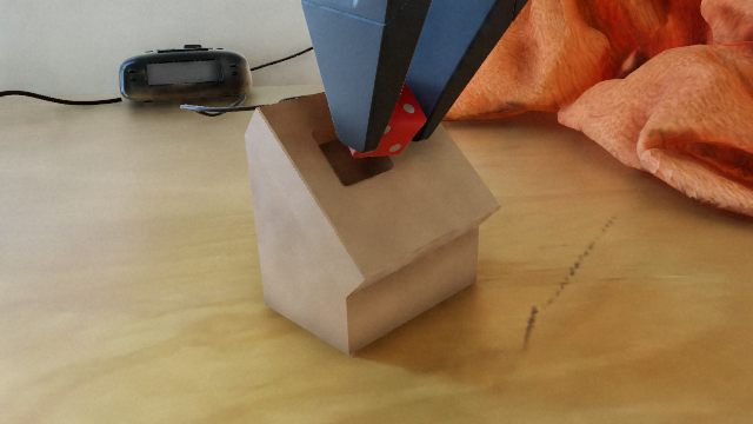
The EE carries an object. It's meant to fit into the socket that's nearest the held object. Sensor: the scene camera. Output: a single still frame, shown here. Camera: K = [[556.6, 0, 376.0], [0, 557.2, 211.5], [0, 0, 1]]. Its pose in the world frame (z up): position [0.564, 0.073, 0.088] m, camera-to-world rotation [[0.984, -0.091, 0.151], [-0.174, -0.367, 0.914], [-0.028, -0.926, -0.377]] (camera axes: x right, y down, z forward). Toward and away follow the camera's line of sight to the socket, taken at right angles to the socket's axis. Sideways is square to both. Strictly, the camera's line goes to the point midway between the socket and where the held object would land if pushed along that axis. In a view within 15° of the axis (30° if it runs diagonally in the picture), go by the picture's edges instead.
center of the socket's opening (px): (353, 150)
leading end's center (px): (366, 135)
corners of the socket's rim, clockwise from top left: (308, 132), (362, 116), (397, 167), (344, 187)
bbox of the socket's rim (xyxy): [308, 116, 397, 187]
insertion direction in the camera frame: [-0.43, 0.49, 0.76]
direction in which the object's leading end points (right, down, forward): [-0.45, 0.53, 0.72]
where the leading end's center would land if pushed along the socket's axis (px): (363, 140)
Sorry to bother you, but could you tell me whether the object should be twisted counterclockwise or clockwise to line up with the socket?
Counterclockwise
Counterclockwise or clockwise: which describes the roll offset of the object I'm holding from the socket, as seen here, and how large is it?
Clockwise, 12.6°.
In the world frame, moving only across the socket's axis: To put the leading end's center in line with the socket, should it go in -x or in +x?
-x
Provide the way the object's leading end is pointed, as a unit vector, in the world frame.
[-0.38, 0.54, -0.75]
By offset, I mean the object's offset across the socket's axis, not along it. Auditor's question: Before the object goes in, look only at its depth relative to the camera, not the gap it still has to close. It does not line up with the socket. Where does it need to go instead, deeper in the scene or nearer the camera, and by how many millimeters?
Nearer the camera, 5 mm
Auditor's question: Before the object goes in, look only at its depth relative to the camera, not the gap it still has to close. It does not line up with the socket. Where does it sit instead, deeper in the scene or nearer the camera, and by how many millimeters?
Deeper in the scene, 5 mm
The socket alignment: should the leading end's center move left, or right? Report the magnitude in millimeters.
left, 1 mm
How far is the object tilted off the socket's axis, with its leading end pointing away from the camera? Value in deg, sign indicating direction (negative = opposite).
-3.8
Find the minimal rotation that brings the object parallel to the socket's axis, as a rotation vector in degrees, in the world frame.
[3, -1, -2]
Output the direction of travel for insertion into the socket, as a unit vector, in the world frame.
[-0.35, 0.59, -0.72]
